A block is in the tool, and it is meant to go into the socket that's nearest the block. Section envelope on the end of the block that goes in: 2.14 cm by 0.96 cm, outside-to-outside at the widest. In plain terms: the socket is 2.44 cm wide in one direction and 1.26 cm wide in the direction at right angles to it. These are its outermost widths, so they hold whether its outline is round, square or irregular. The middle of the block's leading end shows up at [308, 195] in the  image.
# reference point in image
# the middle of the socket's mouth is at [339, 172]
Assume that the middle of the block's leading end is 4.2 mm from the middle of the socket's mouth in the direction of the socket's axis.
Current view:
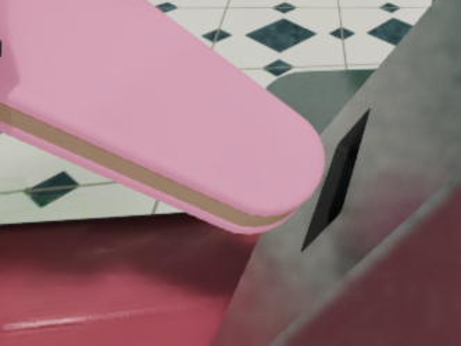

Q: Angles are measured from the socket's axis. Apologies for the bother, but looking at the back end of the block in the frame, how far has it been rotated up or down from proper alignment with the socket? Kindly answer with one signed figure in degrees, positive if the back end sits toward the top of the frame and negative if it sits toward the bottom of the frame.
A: +3°

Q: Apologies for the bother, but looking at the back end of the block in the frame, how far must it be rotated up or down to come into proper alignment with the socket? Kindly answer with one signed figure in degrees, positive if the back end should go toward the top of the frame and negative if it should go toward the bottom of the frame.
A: -3°

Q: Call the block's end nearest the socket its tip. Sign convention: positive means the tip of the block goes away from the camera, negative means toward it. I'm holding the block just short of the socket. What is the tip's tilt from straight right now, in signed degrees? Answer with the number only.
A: -4

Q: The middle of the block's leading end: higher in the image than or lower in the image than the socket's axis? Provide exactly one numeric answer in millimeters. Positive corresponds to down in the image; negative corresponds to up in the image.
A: 5

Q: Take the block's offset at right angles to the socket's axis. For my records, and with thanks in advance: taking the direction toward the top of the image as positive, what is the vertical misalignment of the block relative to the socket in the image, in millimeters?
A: -5 mm

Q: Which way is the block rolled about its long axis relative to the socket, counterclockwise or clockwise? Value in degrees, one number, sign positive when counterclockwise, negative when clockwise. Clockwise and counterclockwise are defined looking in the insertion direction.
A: -9

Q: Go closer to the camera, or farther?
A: Farther.

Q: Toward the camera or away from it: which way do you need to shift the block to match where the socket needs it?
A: Away

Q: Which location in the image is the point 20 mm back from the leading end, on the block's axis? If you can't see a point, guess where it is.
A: [194, 125]

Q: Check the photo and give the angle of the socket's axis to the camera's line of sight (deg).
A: 76

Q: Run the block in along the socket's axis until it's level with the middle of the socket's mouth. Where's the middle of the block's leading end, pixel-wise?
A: [331, 207]

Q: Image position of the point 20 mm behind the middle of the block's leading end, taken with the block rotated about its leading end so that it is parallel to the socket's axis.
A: [187, 131]

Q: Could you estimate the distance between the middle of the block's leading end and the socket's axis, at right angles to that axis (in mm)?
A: 8

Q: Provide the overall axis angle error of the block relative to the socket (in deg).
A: 5
